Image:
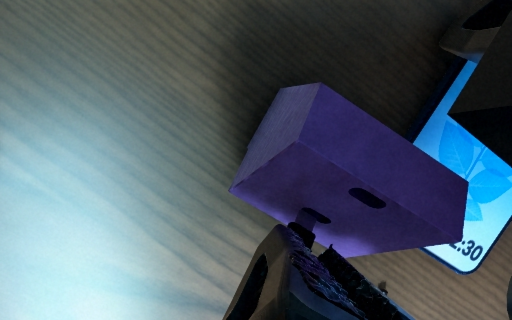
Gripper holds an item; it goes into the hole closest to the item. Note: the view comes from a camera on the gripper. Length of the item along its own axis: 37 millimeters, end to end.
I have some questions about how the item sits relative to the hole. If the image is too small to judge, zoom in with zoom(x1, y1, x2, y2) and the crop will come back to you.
zoom(250, 160, 350, 260)
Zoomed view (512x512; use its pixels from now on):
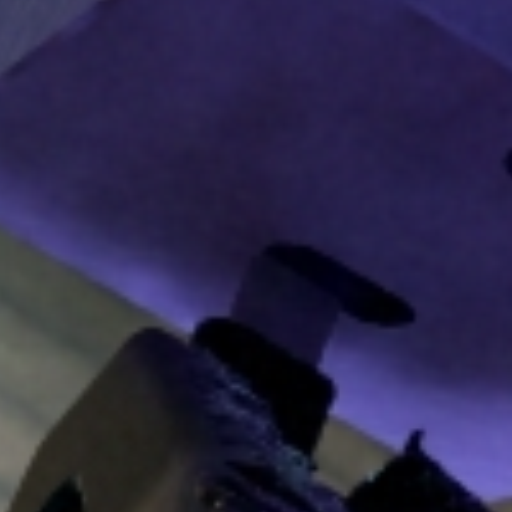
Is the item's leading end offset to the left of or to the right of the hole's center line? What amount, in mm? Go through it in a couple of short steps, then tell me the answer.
Leading end at x=297, y=279, hole at x=338, y=285
Gap along the axis ≈ 0.6 mm
Pushed straight in, it lands at x=299, y=273
Its miss has a component of 40.3 px to the left
Scale that way ≈ 13.1 px/mm
Offset = 40.3 / 13.1 = 3.1 mm
=> 3.1 mm left
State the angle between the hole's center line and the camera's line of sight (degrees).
67
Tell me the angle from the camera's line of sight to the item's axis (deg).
67
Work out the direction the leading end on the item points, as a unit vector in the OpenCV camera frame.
[0.40, -0.79, 0.46]
